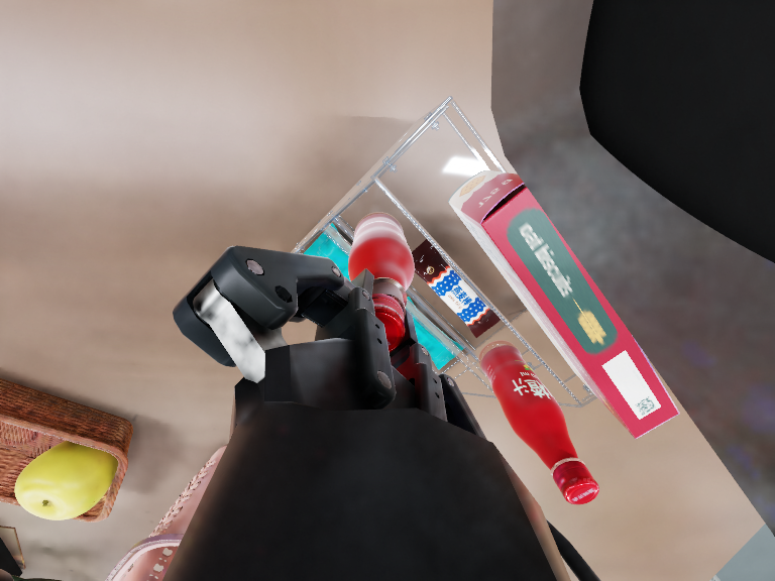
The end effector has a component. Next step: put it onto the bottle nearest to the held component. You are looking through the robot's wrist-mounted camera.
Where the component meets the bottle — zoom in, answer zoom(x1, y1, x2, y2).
zoom(310, 240, 420, 350)
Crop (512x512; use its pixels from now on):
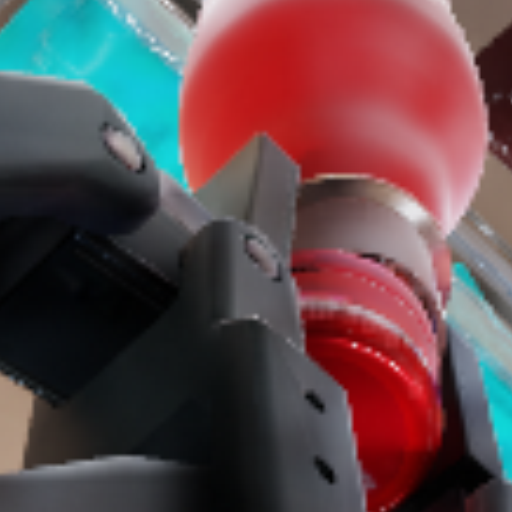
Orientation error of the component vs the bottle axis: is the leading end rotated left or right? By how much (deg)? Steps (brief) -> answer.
Leading end at (316, 354)
10 mm back along its center line: (314, 395)
If it were straight, that would be at (318, 396)
The difference has a component of 3.4 px left
At about 8.92 px/mm, that's 3.4 / 8.92 = 0.4 mm
Its tail end leans asin(0.4 / 10) = 2° that way, so its leading end points right
So: right, 2°
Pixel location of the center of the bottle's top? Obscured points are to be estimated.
(348, 340)
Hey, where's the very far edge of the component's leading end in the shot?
(322, 456)
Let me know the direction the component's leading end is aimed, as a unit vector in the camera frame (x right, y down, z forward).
[-0.01, -0.39, 0.92]
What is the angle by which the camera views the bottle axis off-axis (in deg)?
28°
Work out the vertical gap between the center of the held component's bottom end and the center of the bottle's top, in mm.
3.2 mm
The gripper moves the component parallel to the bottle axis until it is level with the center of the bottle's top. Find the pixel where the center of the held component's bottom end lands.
(316, 341)
